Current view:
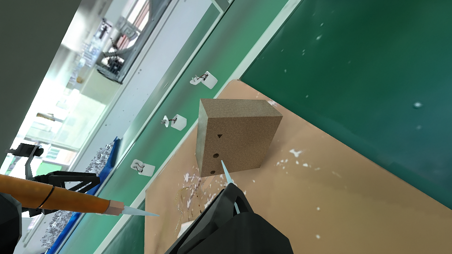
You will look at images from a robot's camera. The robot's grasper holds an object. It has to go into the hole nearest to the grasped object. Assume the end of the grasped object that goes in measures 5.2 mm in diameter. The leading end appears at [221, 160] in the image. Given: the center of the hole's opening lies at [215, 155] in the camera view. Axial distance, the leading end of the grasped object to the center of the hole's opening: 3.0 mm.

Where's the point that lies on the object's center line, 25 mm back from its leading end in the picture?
[229, 180]
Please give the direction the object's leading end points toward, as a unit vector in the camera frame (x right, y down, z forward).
[-0.31, -0.58, 0.75]
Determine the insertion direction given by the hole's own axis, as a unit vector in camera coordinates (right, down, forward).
[-0.31, -0.58, 0.75]
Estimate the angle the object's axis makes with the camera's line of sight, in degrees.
52 degrees
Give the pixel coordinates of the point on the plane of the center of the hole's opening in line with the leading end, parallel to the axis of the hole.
[220, 158]
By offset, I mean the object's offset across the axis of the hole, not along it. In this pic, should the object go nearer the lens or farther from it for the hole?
Nearer
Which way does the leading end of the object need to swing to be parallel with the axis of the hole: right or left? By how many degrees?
0 degrees
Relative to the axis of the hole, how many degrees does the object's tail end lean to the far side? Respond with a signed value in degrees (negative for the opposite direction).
0
